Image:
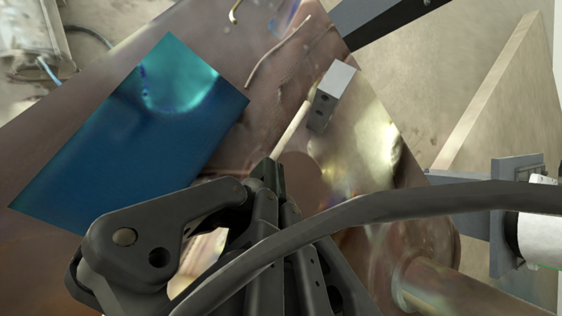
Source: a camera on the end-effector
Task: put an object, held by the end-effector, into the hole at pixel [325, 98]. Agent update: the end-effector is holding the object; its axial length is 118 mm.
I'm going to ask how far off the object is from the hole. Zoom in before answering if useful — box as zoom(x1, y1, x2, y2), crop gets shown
zoom(260, 50, 360, 150)
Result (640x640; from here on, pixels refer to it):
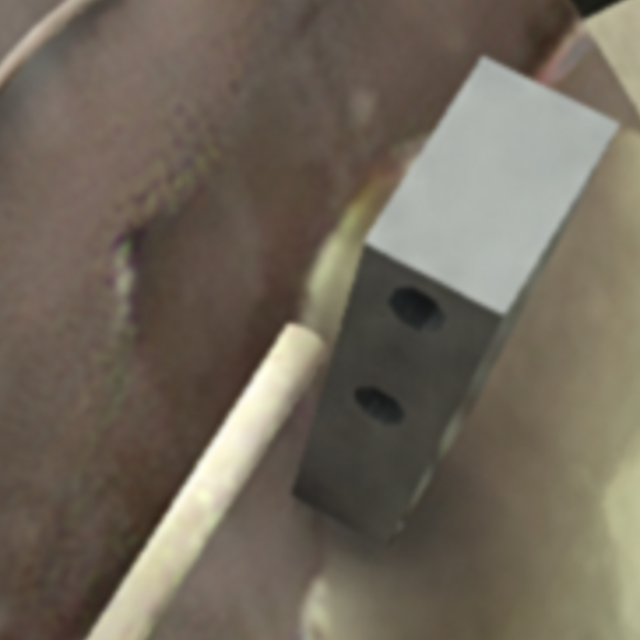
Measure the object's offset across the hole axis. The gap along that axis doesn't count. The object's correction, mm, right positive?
8.9 mm
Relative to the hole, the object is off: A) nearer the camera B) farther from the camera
A
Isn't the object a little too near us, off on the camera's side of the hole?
Yes
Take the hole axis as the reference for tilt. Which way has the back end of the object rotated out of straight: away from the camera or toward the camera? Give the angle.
Away from the camera, 10.0°
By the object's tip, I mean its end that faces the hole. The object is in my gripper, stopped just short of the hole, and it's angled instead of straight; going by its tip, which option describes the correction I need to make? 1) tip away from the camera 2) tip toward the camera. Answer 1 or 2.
1
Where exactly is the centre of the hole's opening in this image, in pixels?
(416, 309)
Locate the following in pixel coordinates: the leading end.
(307, 339)
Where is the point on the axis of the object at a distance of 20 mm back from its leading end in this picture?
(213, 486)
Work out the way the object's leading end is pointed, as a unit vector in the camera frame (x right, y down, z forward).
[0.53, -0.84, 0.07]
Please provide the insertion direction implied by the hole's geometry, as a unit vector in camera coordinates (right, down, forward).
[0.52, -0.82, 0.24]
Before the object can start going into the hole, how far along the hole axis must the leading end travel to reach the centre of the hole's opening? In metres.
0.0140 m
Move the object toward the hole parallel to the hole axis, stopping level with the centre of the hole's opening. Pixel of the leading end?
(366, 246)
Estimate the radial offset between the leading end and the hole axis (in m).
0.0104
